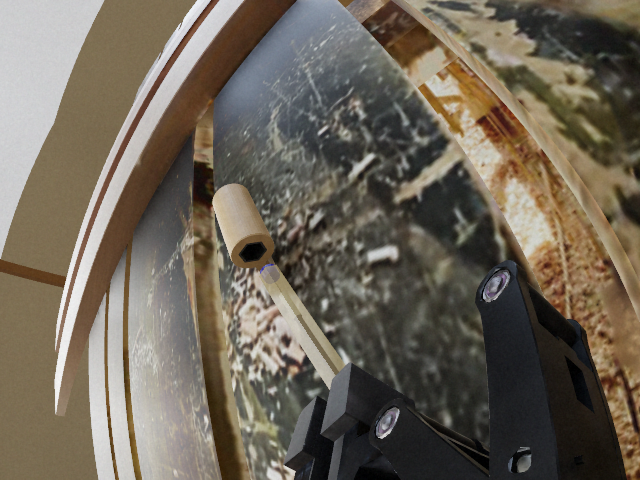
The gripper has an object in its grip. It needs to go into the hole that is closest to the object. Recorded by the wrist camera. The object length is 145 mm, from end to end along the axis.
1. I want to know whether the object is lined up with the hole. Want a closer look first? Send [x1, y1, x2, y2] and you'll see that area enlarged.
[180, 190, 360, 370]
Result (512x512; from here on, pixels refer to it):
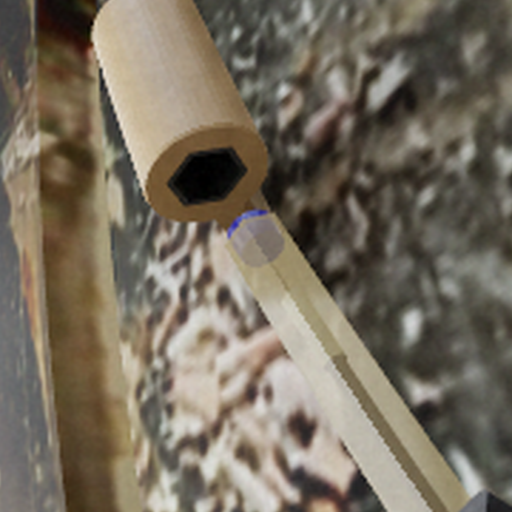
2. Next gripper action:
Swing the object's rear end 5° left and 4° farther from the camera, pivoting on its leading end. Shift the object 2.2 mm left and 6.0 mm farther from the camera. Then slide it straight in.
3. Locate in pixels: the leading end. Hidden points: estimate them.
[249, 227]
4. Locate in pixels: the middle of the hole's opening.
[207, 177]
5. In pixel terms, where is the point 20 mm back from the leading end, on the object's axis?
[326, 349]
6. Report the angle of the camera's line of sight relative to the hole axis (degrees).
47
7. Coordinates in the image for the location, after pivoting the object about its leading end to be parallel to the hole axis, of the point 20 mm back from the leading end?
[313, 363]
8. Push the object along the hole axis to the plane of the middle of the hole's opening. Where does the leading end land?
[210, 140]
